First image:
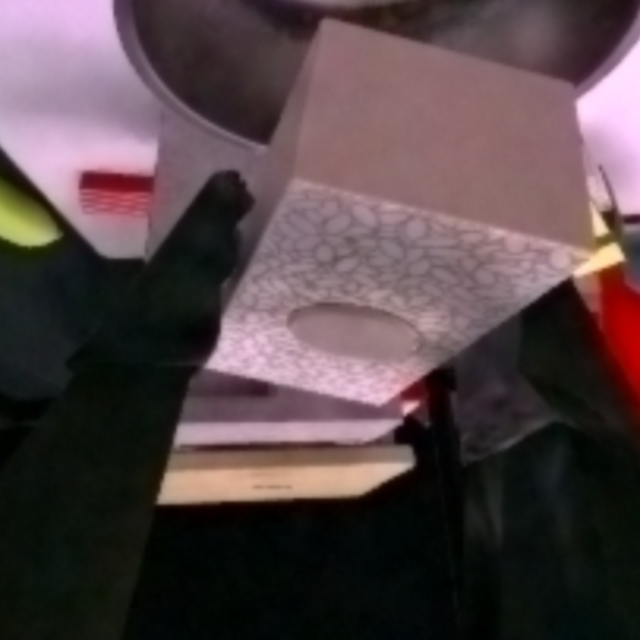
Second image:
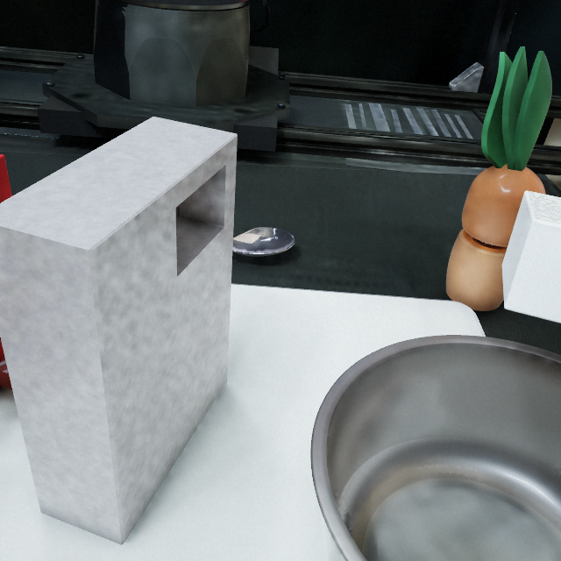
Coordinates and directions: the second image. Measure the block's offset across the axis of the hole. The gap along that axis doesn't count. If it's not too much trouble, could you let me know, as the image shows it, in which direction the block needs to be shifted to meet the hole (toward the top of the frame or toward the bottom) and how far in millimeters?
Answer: Toward the bottom of the frame, 12.9 mm
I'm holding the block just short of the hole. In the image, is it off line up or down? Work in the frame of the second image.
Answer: up
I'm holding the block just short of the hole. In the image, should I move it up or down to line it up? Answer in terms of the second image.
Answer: down
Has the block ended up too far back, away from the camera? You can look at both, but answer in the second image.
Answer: No
